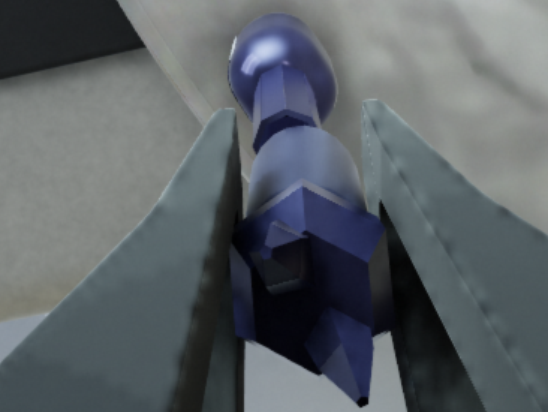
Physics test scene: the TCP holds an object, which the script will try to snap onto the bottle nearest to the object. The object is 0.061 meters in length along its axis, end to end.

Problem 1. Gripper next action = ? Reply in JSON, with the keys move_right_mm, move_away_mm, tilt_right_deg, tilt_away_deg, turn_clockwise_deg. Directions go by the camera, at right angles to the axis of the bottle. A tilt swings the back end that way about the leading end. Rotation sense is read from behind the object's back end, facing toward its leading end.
{"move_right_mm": -2.6, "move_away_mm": 0.7, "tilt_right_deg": 1, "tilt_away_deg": 9, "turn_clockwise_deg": 0}
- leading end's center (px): [304, 180]
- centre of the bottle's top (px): [288, 144]
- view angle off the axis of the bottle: 21°
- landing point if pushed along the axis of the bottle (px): [299, 140]
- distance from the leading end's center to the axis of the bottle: 2.7 mm
